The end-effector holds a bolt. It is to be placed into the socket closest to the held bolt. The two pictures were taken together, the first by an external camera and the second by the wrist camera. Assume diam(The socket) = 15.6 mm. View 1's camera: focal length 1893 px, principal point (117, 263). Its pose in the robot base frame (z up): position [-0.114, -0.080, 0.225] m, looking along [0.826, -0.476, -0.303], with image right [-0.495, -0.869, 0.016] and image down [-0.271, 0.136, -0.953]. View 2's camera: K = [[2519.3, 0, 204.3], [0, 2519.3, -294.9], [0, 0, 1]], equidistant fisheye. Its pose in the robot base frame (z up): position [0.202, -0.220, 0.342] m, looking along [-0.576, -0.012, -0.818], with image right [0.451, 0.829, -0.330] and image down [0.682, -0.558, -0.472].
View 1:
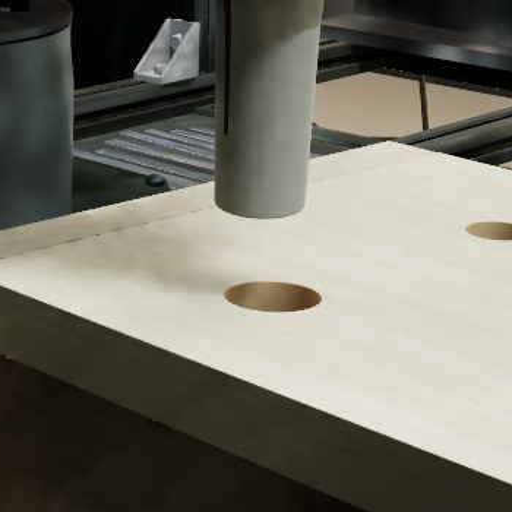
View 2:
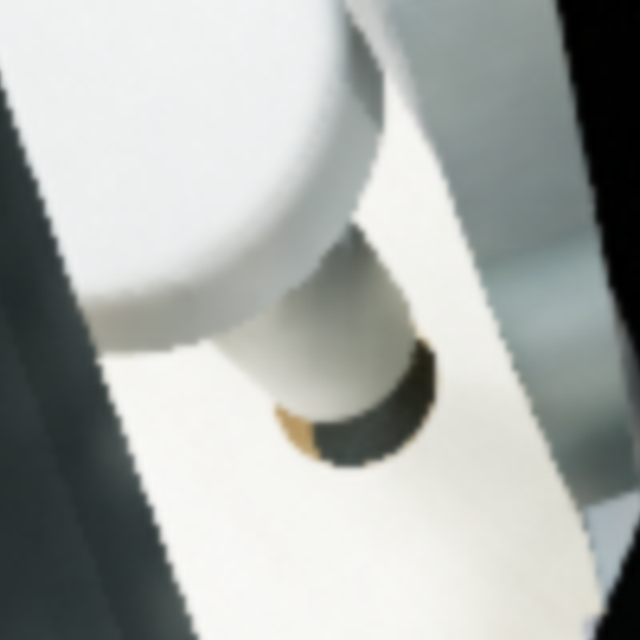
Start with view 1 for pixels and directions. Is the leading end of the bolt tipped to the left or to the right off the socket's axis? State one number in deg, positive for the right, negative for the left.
0
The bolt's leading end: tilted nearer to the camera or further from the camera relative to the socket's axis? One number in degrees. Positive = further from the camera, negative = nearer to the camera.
5
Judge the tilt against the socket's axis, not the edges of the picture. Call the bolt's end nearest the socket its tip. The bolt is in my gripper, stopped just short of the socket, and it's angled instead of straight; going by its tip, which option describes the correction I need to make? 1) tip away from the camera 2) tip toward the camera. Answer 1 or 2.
2
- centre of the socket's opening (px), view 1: (272, 296)
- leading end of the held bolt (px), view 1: (259, 203)
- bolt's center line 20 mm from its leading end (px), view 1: (265, 82)
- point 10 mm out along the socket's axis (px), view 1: (275, 236)
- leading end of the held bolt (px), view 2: (334, 341)
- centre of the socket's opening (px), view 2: (353, 384)
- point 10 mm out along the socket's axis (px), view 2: (321, 357)
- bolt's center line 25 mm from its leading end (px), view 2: (241, 233)
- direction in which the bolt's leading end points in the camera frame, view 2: [0.33, 0.54, 0.77]
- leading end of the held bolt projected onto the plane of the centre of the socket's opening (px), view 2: (382, 383)
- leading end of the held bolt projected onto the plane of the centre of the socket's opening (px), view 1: (255, 295)
